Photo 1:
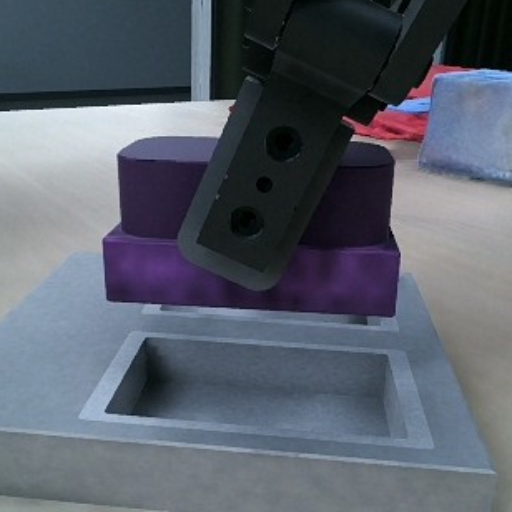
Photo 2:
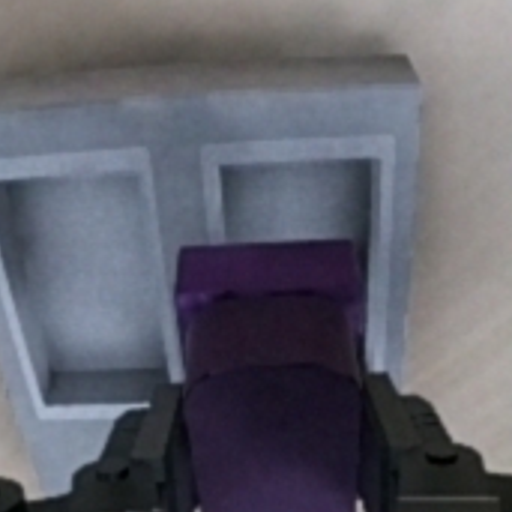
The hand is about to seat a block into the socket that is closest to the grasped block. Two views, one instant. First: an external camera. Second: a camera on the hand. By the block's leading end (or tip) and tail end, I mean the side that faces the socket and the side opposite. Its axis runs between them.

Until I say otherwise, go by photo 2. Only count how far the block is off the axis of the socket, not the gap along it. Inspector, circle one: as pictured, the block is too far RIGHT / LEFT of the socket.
Left

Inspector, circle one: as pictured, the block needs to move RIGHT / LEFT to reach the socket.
Right

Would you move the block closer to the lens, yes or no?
Yes
